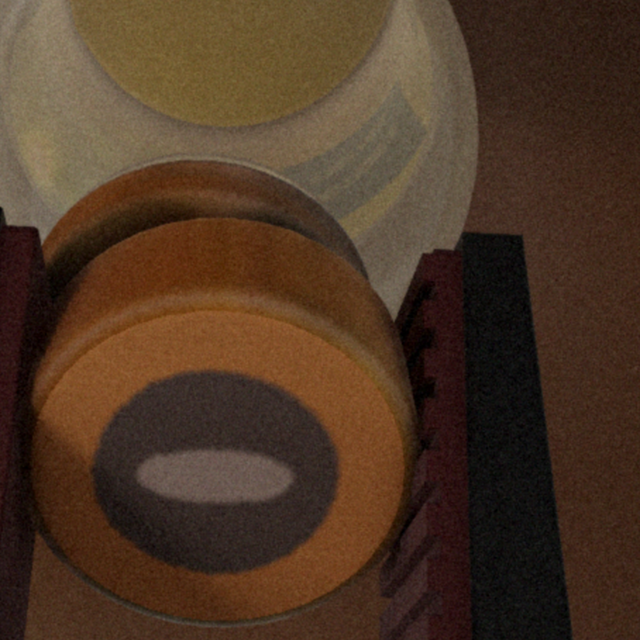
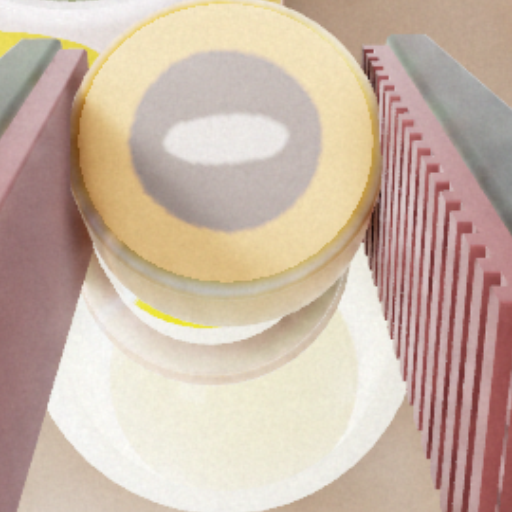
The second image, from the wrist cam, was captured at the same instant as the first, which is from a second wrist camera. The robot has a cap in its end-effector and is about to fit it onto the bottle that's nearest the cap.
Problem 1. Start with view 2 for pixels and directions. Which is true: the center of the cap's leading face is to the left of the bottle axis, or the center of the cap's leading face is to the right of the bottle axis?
Right

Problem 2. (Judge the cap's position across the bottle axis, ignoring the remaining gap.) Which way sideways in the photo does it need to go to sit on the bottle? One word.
left

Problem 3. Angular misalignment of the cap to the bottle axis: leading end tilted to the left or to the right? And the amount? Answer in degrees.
1 deg left

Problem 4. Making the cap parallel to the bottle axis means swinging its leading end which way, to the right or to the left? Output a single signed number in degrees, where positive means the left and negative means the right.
-1

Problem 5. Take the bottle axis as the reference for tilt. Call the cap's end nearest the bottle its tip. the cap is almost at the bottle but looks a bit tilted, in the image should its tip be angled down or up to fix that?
its tip should be angled up.

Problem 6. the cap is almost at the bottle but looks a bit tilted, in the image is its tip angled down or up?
its tip is angled down.

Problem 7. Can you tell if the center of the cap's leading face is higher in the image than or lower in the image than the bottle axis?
Higher

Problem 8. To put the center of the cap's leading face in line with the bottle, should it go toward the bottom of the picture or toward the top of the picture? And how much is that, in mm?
3 mm down
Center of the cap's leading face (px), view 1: (217, 388)
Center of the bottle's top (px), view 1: (194, 352)
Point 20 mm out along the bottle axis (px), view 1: (182, 476)
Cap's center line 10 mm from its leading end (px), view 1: (215, 451)
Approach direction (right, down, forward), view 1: [0.11, -0.52, 0.84]
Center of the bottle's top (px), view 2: (211, 237)
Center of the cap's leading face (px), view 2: (227, 184)
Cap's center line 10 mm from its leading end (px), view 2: (226, 152)
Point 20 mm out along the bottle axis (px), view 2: (203, 190)
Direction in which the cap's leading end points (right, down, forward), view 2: [-0.03, 0.20, 0.98]
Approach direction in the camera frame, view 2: [-0.01, 0.16, 0.99]
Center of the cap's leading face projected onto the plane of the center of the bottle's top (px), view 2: (230, 211)
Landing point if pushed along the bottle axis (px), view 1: (220, 325)

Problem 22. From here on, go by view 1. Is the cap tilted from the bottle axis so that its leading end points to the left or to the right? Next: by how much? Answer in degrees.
1 deg left
